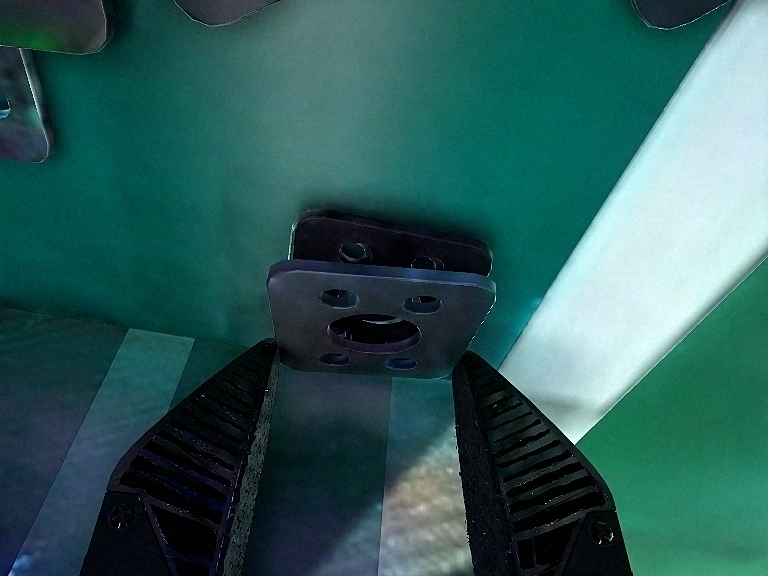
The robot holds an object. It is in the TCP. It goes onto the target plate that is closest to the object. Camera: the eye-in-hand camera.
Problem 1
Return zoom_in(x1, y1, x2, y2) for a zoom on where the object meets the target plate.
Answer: zoom_in(180, 80, 590, 490)
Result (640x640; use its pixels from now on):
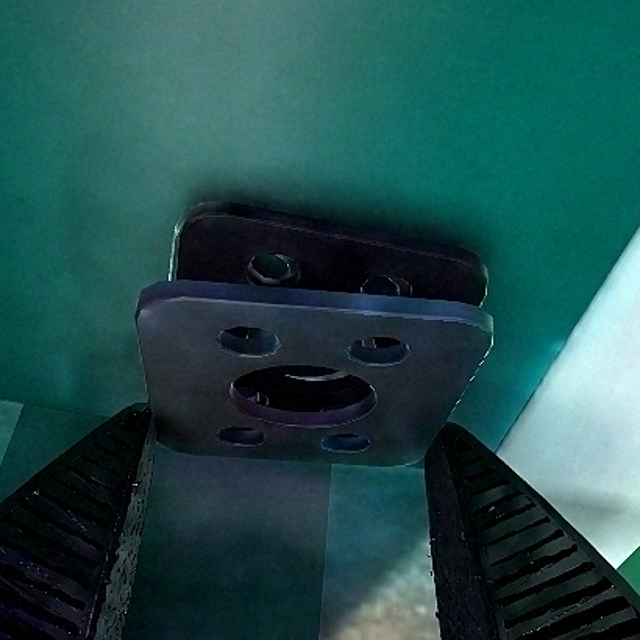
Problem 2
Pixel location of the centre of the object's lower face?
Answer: (303, 383)
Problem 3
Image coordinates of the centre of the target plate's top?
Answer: (310, 353)
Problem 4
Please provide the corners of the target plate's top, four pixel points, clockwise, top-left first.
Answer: (180, 203), (503, 266), (405, 462), (159, 420)
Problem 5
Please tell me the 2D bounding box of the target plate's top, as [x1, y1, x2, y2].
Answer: [159, 203, 503, 462]
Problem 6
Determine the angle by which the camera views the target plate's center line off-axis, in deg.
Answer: 50 deg
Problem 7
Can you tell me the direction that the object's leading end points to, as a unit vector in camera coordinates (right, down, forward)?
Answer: [0.03, -0.87, 0.50]
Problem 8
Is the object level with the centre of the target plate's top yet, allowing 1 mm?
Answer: no
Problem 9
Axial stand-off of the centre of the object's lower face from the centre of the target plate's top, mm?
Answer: 12.6 mm
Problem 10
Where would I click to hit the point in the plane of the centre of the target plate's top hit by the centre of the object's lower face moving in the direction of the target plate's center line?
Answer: (309, 327)
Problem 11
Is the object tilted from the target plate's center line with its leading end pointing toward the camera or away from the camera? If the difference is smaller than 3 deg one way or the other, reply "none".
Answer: toward
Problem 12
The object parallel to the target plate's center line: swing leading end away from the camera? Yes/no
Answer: yes
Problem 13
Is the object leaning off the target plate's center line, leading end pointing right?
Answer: no
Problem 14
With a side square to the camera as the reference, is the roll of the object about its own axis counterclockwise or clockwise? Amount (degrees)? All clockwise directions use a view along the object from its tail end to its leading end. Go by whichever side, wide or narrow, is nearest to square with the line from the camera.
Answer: clockwise, 4 deg
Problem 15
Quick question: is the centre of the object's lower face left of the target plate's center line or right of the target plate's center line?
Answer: left
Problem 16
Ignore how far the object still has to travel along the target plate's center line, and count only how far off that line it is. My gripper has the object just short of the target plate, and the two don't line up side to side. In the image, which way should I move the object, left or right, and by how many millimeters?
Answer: Right, 0.7 mm
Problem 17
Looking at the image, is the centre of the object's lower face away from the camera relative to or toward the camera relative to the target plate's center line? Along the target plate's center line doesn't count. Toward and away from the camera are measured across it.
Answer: toward
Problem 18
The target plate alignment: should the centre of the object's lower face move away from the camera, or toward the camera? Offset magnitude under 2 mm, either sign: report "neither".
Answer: away
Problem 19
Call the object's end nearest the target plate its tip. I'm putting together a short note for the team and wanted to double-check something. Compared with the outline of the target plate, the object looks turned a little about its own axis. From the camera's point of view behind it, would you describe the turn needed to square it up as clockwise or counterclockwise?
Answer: Clockwise
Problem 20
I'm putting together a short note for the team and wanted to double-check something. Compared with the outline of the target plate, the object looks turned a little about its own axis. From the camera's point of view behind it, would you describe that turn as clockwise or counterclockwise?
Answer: Counterclockwise
